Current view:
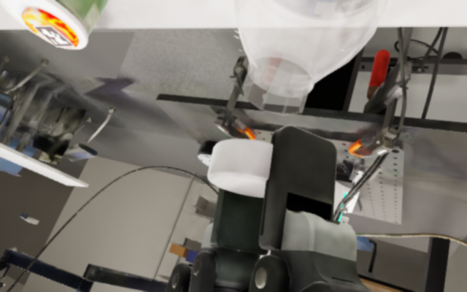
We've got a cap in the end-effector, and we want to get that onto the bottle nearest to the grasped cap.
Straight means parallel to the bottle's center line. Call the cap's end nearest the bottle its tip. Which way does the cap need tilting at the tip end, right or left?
Right
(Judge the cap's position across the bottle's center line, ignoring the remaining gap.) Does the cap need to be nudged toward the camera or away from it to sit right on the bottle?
Toward it
